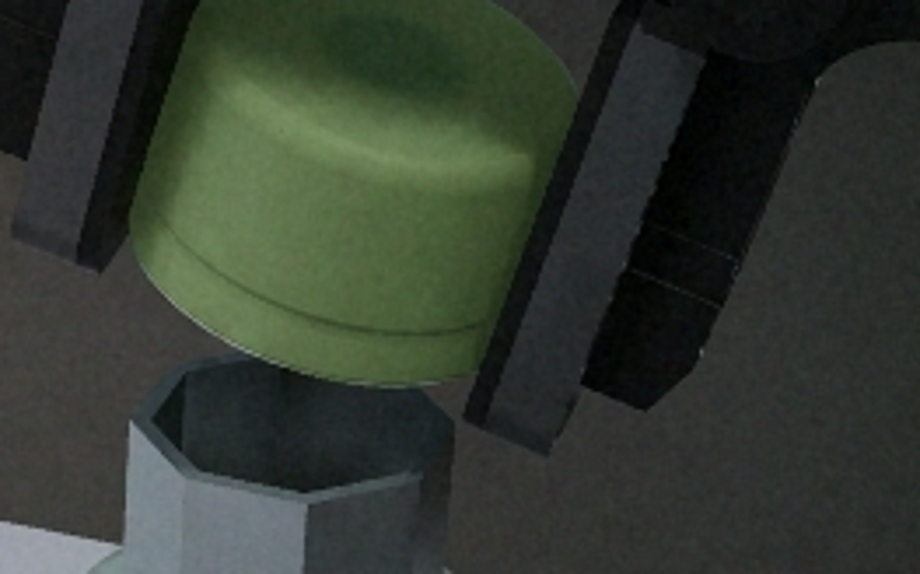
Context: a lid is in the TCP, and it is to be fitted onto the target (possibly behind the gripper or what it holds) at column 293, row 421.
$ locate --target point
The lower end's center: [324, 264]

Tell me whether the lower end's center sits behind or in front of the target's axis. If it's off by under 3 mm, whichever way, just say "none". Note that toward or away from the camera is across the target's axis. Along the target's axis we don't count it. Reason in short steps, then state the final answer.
Lower end at [324, 264], target at [293, 421]
Gap along the axis ≈ 13.4 mm
Pushed straight on, it lands at [313, 427]
Its miss has a component of 4.3 px toward the viewer
Scale that way ≈ 6.65 px/mm
Offset = 4.3 / 6.65 = 0.6 mm
Answer: none
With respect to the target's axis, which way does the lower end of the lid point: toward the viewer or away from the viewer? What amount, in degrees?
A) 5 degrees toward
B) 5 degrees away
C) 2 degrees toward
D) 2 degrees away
B
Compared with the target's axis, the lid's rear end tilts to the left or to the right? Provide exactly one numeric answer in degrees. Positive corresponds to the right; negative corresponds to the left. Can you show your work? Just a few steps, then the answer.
Lower end at [324, 264]
10 mm back along its center line: [361, 149]
If it were straight, that would be at [332, 138]
The difference has a component of 29.7 px to the right
At about 14.13 px/mm, that's 29.7 / 14.13 = 2.1 mm
Its rear end leans asin(2.1 / 10) = 12° that way, so its lower end points to the left
Answer: 12
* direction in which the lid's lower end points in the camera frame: [-0.23, 0.77, 0.59]
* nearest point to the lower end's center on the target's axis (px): [303, 258]
